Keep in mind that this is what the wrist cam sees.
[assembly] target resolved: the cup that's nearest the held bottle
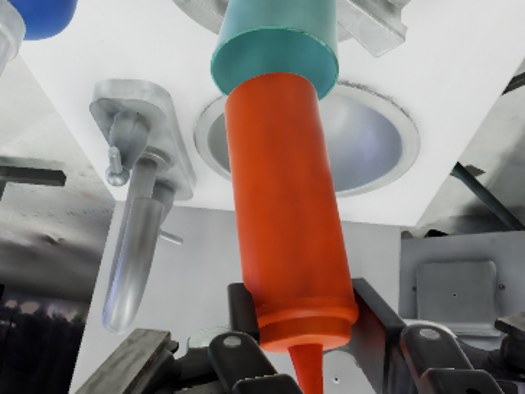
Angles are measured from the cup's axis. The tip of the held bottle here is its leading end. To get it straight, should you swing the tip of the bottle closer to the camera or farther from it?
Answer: closer
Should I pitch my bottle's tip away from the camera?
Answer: No.
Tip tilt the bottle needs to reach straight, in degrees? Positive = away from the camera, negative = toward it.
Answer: -2.6°
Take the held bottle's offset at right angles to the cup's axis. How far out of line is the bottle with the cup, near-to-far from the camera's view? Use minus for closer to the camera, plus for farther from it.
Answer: +2.9 mm
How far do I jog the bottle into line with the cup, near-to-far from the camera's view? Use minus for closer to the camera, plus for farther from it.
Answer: -2.9 mm
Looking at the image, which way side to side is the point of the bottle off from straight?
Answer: Left
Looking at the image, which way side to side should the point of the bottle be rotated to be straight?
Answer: Right
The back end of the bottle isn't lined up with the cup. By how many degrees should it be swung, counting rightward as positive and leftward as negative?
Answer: -13.0°
